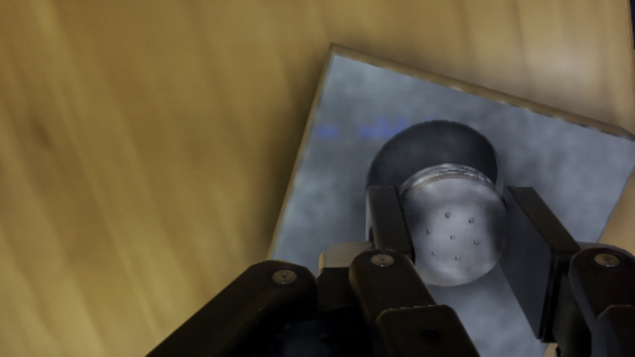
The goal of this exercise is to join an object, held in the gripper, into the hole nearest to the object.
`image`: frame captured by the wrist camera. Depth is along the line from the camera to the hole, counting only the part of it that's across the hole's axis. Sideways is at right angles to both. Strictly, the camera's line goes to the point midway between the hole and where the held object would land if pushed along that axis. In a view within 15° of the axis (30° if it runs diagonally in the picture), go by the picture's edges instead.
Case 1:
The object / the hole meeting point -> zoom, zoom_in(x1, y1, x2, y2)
zoom_in(310, 60, 600, 350)
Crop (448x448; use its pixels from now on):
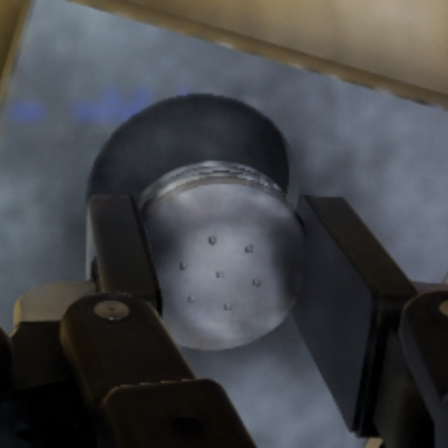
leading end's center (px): [208, 246]
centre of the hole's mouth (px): [192, 197]
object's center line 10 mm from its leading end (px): [220, 272]
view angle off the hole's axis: 24 degrees
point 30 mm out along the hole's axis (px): [230, 274]
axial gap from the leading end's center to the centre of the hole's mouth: 4 mm
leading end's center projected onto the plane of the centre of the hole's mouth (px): [204, 236]
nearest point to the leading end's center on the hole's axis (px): [196, 206]
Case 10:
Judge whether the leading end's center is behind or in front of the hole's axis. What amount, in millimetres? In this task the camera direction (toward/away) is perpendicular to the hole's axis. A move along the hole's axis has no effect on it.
8 mm behind
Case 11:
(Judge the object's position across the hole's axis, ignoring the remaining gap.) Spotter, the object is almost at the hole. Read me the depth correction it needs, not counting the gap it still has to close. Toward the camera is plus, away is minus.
+8 mm
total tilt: 1 degree
